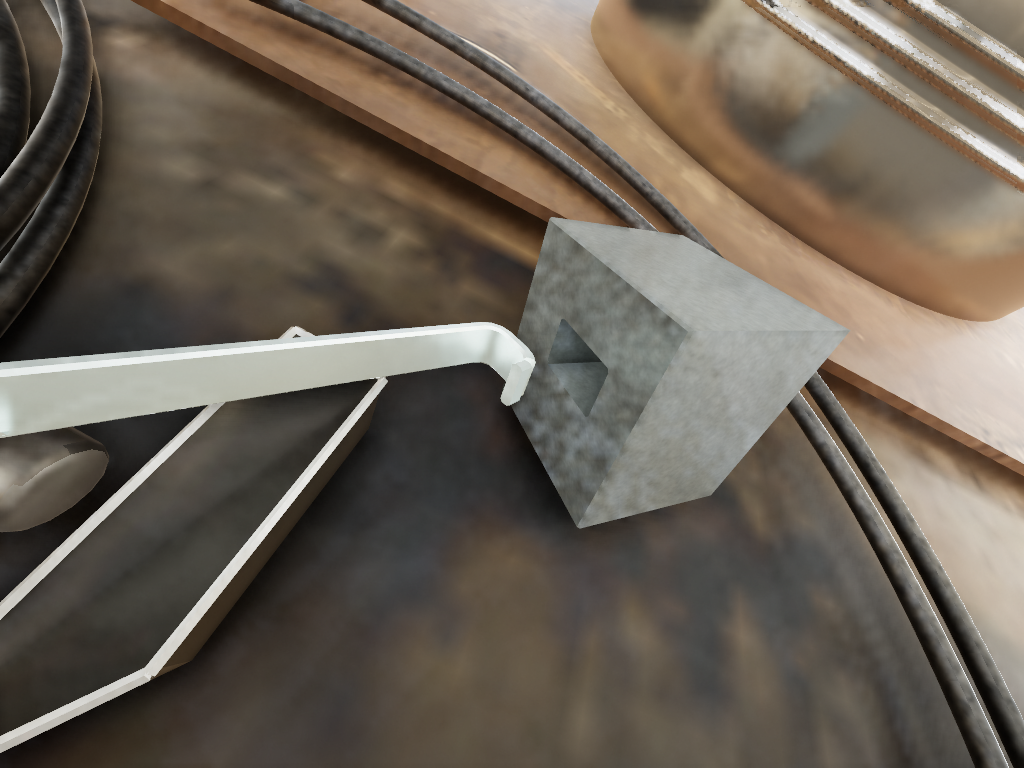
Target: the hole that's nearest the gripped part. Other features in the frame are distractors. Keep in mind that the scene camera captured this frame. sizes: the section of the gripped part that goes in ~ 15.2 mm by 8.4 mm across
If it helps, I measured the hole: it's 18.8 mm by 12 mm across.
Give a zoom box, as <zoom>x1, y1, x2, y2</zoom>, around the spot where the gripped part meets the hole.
<zoom>150, 60, 680, 590</zoom>
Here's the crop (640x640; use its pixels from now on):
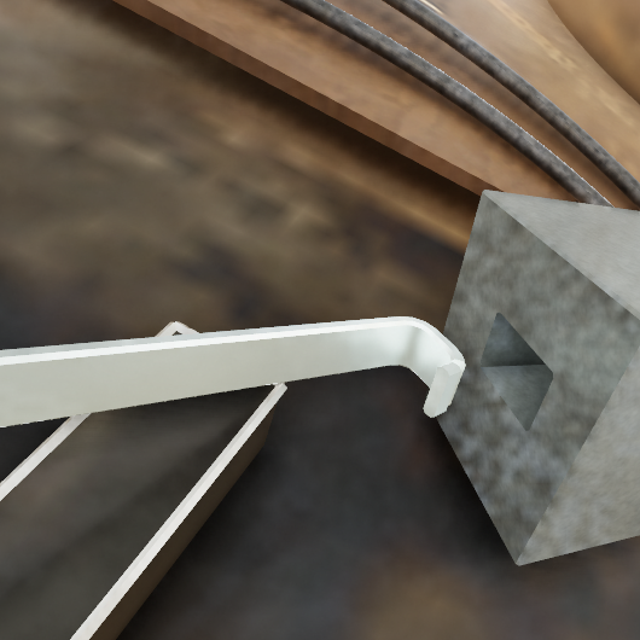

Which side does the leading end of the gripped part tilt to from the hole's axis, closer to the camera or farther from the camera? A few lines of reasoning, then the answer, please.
If it were straight, the gripped part would be seen about 64° from end-on
It's seen about 50° from end-on
Its back end leans 64 - 50 = 14° closer to the camera, so its leading end points farther from the camera
Final answer: farther

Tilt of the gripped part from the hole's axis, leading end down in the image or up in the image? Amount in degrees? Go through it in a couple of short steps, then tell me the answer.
Leading end at [441, 360]
30 mm back along its center line: [248, 392]
If it were straight, that would be at [234, 367]
The difference has a component of 24.9 px down in the image
At about 8.06 px/mm, that's 24.9 / 8.06 = 3.1 mm
Its back end leans asin(3.1 / 30) = 6° that way, so its leading end points up in the image
Final answer: up, 6°

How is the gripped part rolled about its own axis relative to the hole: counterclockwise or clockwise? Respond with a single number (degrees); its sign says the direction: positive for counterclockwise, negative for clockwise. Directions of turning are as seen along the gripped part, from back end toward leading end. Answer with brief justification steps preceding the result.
Across its leading end, its midline runs from [433, 382] to [449, 338]
Matched to the hole, that would run from [433, 382] to [449, 338]
So it's rolled about 0°
Final answer: 0

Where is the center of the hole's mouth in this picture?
[512, 369]

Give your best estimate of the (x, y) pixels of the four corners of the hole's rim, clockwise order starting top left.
[497, 309], [555, 374], [527, 433], [478, 365]

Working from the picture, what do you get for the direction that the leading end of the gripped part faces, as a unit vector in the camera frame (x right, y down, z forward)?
[0.76, -0.16, 0.62]

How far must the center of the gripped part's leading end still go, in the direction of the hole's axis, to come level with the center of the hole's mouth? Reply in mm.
13.2 mm

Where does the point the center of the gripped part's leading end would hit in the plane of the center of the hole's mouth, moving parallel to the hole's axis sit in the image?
[512, 358]

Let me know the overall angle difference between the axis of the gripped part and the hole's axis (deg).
15°
